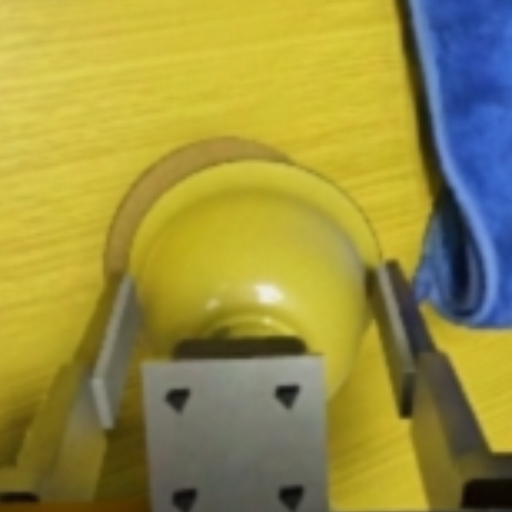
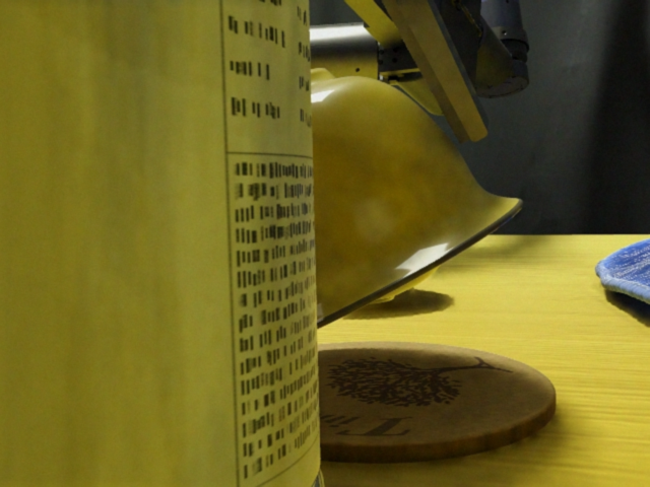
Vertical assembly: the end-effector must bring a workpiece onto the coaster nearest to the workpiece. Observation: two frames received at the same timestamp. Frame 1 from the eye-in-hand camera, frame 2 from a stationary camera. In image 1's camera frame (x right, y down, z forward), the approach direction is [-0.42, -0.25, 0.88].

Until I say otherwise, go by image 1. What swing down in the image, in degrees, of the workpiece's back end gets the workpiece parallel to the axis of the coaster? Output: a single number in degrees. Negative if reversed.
-8

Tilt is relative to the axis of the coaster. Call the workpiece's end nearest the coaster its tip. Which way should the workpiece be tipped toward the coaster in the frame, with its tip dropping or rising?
dropping

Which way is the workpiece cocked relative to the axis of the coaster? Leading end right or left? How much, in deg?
Right, 25°

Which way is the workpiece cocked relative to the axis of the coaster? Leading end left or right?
Right
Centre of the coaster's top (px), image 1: [227, 260]
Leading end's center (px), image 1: [254, 281]
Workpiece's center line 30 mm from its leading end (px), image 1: [253, 323]
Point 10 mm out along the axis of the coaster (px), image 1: [237, 267]
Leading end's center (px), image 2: [369, 281]
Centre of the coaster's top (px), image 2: [374, 379]
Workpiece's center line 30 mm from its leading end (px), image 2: [318, 183]
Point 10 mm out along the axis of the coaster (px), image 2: [373, 343]
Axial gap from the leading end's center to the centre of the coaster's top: 27.2 mm
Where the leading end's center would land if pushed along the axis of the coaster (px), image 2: [371, 379]
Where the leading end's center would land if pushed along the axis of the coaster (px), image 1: [225, 261]
